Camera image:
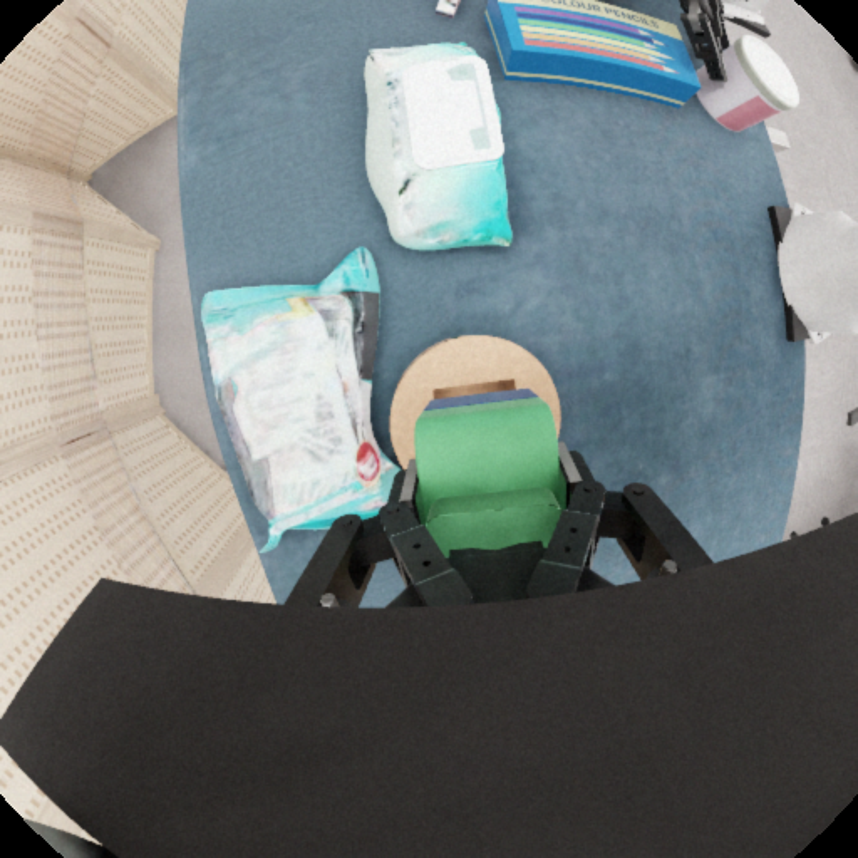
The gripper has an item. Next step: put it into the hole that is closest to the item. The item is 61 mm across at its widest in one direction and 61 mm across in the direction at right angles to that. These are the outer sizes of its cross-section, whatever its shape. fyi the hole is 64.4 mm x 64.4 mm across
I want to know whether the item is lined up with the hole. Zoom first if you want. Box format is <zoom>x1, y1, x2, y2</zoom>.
<zoom>370, 330, 600, 560</zoom>
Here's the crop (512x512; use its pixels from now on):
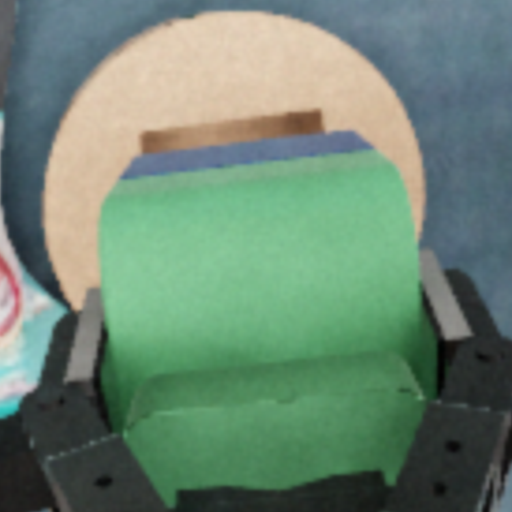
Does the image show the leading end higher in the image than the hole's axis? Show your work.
Leading end at (256, 250), hole at (241, 210)
Gap along the axis ≈ 64.6 mm
Pushed straight in, it lands at (221, 198)
Its miss has a component of 12.3 px up in the image
Scale that way ≈ 2.79 px/mm
Offset = 12.3 / 2.79 = 4.4 mm
Answer: yes
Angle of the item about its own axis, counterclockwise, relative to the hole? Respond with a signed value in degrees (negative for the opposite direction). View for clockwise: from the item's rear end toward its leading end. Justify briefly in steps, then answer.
Across its leading end, its midline runs from (148, 262) to (365, 237)
Matched to the hole, that would run from (148, 260) to (365, 238)
So it's rolled about 1° counterclockwise
Answer: 1
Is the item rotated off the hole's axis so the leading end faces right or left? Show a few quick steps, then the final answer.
Leading end at (256, 250)
50 mm back along its center line: (263, 307)
If it were straight, that would be at (299, 312)
The difference has a component of 35.9 px left
At about 4.38 px/mm, that's 35.9 / 4.38 = 8.2 mm
Its rear end leans asin(8.2 / 50) = 9° that way, so its leading end points right
Answer: right
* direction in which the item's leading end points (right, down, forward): [0.11, -0.22, 0.97]
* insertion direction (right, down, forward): [-0.05, -0.25, 0.97]
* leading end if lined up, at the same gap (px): (281, 264)
